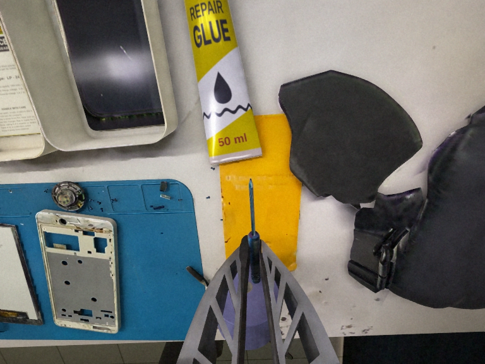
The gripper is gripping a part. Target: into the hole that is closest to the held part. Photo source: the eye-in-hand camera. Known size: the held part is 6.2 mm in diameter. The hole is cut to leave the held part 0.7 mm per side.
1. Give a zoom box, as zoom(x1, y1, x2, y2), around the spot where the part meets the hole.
zoom(220, 250, 320, 350)
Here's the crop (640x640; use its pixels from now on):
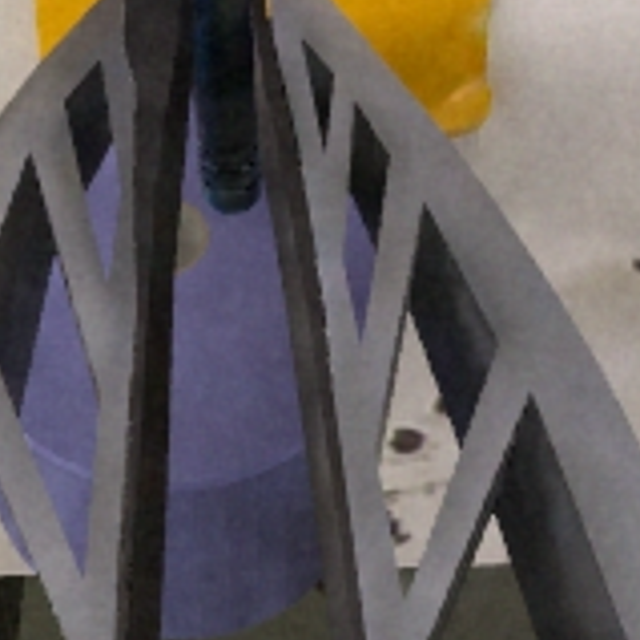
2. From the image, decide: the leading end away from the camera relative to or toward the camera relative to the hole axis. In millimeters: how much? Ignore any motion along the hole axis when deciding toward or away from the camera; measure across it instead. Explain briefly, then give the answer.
Leading end at (231, 186), hole at (168, 236)
Gap along the axis ≈ 15.4 mm
Pushed straight in, it lands at (234, 270)
Its miss has a component of 36.8 px toward the camera
Scale that way ≈ 9.14 px/mm
Offset = 36.8 / 9.14 = 4.0 mm
=> 4.0 mm toward
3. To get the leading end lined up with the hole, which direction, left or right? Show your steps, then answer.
Leading end at (231, 186), hole at (168, 236)
Gap along the axis ≈ 15.4 mm
Pushed straight in, it lands at (234, 270)
Its miss has a component of 63.8 px right
Scale that way ≈ 9.39 px/mm
Offset = 63.8 / 9.39 = 6.8 mm
=> Left
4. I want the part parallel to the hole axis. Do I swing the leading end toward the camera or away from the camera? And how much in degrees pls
4 deg toward
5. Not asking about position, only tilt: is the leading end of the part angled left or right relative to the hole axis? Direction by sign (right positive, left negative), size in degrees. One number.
1
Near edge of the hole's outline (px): (169, 270)
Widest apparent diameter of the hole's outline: 70 px
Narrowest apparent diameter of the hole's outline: 67 px
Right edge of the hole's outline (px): (203, 234)
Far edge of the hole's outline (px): (167, 203)
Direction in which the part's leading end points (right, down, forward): [0.07, 0.77, 0.63]
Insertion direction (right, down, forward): [0.05, 0.82, 0.57]
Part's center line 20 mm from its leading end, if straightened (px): (228, 60)
